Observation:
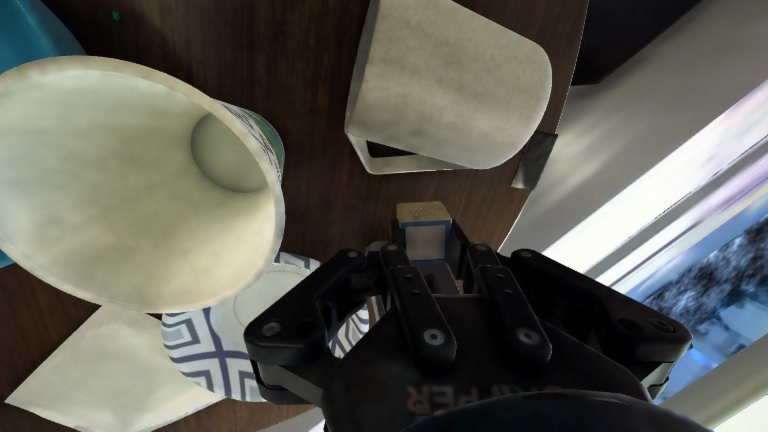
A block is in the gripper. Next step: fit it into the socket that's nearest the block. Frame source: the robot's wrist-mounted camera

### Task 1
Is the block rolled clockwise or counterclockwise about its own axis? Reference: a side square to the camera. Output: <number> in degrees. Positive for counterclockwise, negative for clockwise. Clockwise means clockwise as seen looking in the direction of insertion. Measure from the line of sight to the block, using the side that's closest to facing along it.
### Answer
10
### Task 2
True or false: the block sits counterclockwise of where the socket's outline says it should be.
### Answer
False.
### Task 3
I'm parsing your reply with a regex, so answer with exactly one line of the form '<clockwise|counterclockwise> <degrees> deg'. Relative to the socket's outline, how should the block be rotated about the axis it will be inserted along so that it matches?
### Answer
counterclockwise 9 deg
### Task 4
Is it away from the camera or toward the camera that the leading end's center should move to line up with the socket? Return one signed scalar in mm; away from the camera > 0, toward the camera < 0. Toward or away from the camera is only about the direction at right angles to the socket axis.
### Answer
-19
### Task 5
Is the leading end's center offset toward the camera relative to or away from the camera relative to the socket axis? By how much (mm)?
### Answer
19 mm away
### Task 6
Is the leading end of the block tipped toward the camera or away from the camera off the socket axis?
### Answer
Toward
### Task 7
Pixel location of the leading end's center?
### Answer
[421, 252]
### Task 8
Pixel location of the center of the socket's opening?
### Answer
[418, 297]
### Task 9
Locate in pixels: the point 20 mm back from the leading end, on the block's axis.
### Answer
[422, 225]
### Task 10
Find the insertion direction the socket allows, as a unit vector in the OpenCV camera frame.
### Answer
[0.05, 0.78, 0.63]
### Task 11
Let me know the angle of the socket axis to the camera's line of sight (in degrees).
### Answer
34
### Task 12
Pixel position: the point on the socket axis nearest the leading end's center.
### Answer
[419, 275]
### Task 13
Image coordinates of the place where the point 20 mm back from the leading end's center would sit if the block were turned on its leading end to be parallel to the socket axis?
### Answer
[423, 230]
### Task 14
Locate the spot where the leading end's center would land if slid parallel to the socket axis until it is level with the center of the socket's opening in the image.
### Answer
[420, 274]
